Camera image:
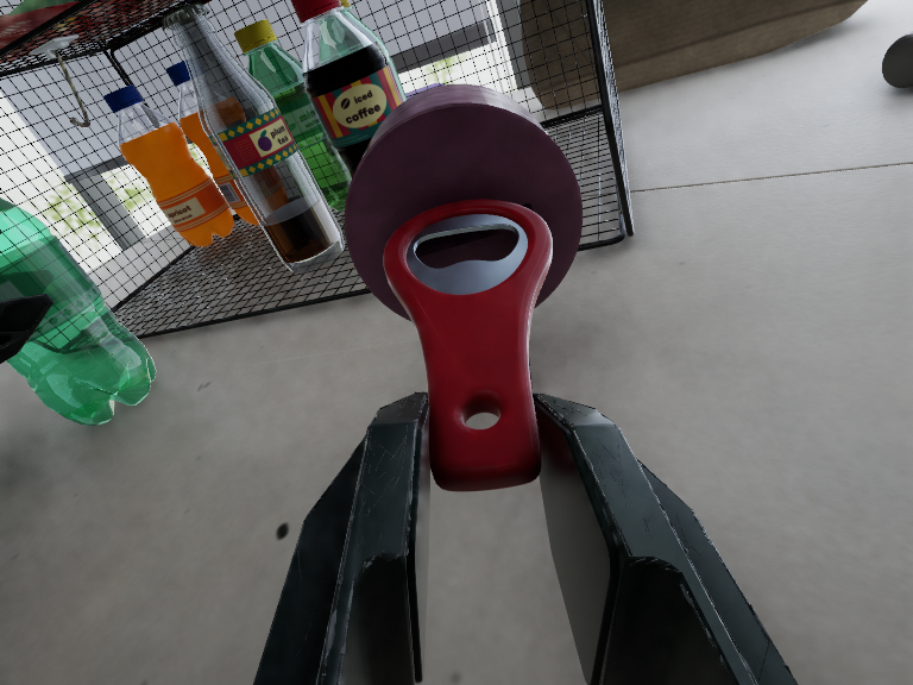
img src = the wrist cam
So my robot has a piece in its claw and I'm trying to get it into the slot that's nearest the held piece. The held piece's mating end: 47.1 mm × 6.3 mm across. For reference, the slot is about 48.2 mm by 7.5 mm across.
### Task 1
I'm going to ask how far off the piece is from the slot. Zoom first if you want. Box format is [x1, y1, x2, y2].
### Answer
[190, 0, 700, 510]
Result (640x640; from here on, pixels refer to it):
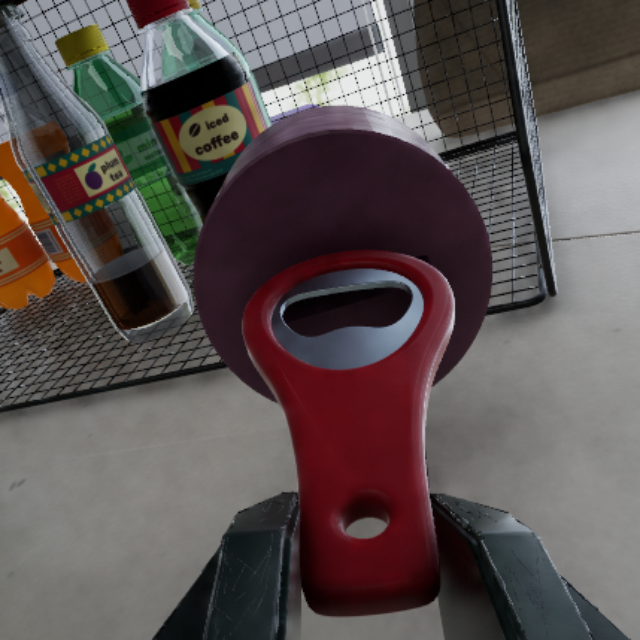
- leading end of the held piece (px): [342, 258]
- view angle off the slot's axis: 21 deg
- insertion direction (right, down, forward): [-0.03, -0.55, 0.83]
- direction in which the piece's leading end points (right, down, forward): [-0.04, -0.69, 0.72]
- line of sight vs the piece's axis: 29 deg
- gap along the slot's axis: 3.2 mm
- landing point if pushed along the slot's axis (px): [341, 254]
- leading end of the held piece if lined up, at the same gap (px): [344, 296]
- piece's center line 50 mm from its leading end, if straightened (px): [352, 347]
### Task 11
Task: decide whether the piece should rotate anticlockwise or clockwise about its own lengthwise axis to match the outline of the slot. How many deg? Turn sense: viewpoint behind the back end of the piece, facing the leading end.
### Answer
anticlockwise, 8 deg
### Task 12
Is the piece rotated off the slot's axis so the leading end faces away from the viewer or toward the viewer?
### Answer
toward
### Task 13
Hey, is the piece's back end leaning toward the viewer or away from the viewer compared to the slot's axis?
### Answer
away
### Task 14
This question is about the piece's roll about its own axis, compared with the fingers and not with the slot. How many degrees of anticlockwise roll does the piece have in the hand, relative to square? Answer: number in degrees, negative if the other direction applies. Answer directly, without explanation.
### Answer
8
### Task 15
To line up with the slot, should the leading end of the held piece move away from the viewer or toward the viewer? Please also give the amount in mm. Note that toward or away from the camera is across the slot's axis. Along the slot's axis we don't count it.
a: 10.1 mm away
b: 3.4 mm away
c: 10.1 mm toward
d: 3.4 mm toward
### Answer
a
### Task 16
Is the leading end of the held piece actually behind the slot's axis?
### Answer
no
